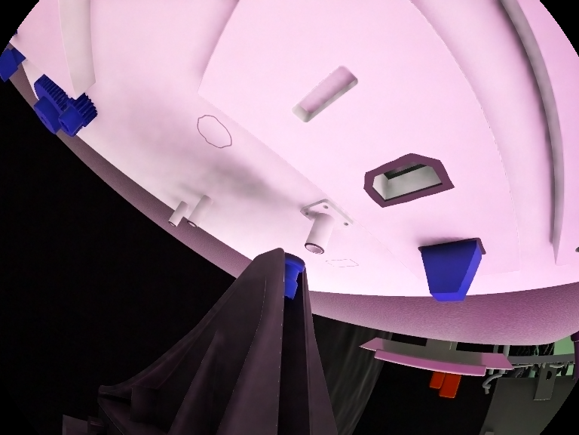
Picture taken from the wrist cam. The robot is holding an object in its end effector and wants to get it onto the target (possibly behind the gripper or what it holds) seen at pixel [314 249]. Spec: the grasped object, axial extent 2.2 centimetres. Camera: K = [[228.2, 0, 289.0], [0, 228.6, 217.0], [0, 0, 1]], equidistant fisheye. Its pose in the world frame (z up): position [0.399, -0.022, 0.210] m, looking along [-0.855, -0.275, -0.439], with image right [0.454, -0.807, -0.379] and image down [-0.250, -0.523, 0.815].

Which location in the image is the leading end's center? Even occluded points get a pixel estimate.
x=288, y=258

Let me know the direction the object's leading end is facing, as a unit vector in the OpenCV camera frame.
[0.29, -0.84, 0.46]

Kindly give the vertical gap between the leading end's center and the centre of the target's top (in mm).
7.5

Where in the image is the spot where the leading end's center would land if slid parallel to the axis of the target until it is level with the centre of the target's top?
x=295, y=241

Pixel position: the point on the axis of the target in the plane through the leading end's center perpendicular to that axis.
x=307, y=266

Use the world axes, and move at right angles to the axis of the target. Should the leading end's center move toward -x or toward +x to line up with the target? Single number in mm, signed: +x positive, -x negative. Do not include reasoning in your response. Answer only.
3.1

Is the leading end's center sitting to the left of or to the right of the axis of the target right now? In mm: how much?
7.8 mm left

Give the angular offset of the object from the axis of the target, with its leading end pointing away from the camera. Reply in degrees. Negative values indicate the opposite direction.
0.6

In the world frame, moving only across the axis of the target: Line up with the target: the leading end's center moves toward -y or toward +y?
-y

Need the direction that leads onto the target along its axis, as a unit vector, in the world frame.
[0.00, 0.00, -1.00]

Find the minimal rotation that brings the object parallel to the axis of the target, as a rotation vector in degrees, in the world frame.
[-4, -3, 0]

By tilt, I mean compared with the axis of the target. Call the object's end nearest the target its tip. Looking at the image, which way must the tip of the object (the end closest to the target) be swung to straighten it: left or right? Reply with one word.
right

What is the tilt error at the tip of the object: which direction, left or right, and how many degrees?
Left, 5.2°
